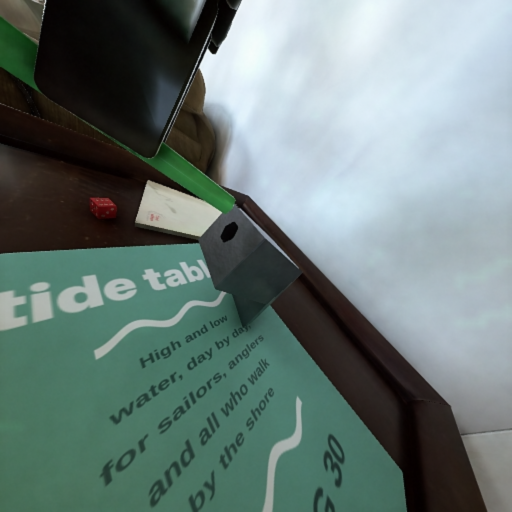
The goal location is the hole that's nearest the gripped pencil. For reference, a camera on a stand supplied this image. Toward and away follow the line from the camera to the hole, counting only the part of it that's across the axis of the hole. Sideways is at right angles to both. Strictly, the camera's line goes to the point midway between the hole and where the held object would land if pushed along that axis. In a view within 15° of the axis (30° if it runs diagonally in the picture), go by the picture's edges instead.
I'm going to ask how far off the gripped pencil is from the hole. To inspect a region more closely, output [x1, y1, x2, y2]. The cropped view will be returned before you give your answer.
[140, 110, 300, 270]
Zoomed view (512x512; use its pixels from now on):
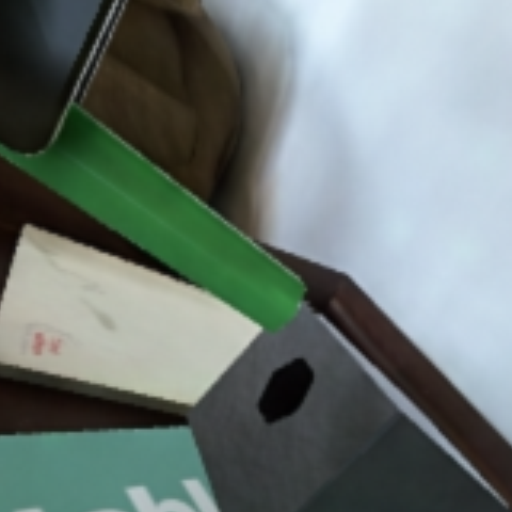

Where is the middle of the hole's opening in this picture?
x=284, y=390

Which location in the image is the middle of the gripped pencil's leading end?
x=286, y=306

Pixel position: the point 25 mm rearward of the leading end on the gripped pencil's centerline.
x=101, y=173

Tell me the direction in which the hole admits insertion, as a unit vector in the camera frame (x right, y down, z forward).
[0.56, 0.39, 0.73]

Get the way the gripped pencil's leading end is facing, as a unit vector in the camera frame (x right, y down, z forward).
[0.68, 0.36, 0.63]

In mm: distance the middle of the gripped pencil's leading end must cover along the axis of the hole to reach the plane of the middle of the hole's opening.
11.4 mm

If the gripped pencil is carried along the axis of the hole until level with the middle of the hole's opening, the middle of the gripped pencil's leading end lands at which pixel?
x=336, y=351

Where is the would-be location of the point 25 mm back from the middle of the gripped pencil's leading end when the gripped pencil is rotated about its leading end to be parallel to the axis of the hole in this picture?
x=117, y=153

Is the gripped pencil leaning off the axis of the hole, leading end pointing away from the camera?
no

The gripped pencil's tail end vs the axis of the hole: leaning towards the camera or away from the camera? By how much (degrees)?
away, 7°

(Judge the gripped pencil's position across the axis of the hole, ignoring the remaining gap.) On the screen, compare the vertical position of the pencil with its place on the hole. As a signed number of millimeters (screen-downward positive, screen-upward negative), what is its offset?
-9.9 mm

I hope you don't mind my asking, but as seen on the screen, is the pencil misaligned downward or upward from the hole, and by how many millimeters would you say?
Upward, 9.9 mm

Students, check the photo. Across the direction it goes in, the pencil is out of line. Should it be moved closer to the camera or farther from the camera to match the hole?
Farther

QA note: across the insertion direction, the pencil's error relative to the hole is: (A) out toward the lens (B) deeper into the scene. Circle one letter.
A

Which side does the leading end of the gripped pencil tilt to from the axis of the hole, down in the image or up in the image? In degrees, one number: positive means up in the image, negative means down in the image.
6

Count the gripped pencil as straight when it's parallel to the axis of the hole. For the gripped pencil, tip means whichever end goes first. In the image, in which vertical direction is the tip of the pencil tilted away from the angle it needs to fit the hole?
Up

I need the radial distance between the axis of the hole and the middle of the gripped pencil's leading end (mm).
11.0 mm
